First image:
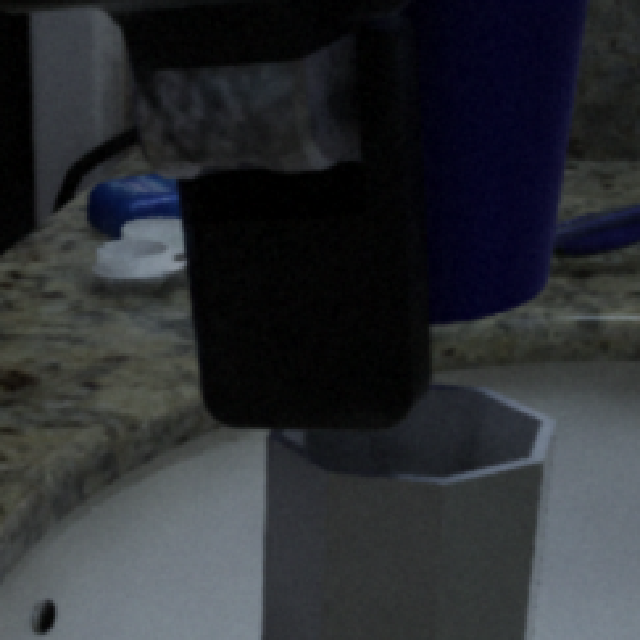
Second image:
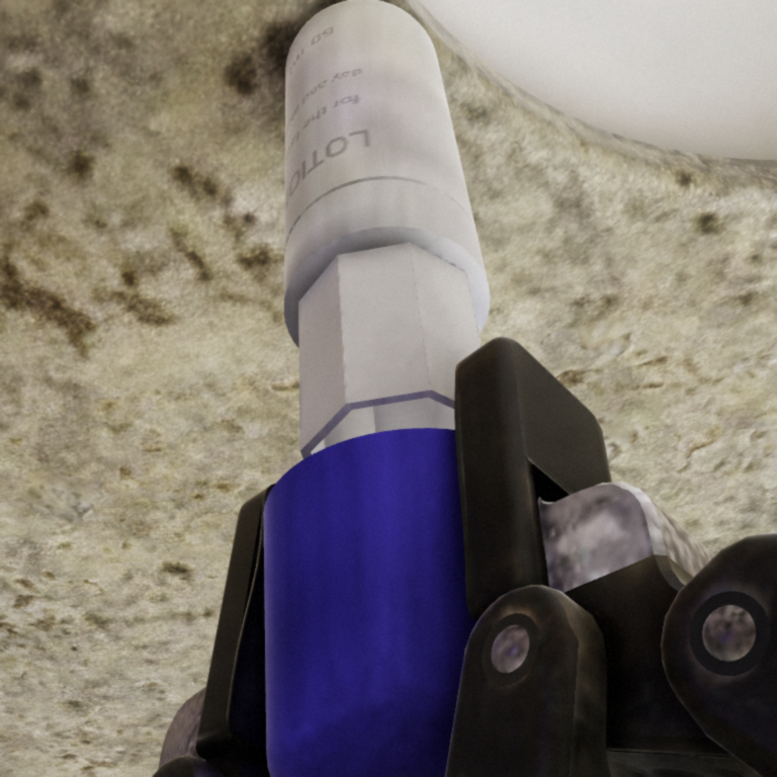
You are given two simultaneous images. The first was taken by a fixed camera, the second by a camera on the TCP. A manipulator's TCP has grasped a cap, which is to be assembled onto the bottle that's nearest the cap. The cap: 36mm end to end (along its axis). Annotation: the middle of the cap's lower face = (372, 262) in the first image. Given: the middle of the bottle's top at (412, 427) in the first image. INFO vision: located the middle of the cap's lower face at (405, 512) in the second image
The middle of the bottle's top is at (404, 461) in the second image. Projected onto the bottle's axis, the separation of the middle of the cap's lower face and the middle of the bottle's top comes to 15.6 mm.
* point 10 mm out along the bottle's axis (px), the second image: (410, 517)
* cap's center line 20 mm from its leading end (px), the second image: (421, 661)
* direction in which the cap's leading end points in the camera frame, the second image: [-0.08, -0.77, 0.63]
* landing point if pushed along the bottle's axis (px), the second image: (395, 421)
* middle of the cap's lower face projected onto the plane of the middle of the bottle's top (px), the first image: (365, 402)
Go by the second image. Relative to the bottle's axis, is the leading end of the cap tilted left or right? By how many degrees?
0°
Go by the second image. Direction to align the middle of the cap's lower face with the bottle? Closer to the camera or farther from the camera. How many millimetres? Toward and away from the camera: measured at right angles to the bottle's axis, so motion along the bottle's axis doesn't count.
9.0 mm farther
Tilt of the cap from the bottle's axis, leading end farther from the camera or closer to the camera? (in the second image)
closer
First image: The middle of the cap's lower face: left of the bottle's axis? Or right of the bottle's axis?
left
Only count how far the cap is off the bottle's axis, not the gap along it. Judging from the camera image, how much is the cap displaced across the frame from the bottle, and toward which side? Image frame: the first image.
5.2 mm toward the left
